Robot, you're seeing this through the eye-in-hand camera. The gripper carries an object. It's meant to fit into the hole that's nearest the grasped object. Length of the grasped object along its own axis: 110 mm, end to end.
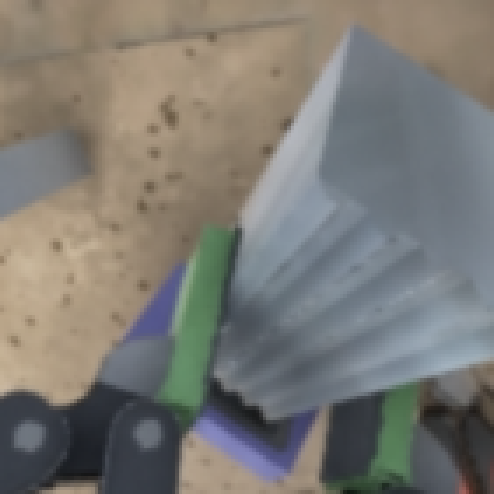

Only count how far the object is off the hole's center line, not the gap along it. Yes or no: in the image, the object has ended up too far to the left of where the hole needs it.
Yes

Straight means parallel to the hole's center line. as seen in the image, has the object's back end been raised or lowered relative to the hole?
it's been lowered.

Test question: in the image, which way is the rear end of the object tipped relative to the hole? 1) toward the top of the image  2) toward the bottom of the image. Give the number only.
2

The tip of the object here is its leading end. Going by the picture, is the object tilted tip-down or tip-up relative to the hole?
tip-up
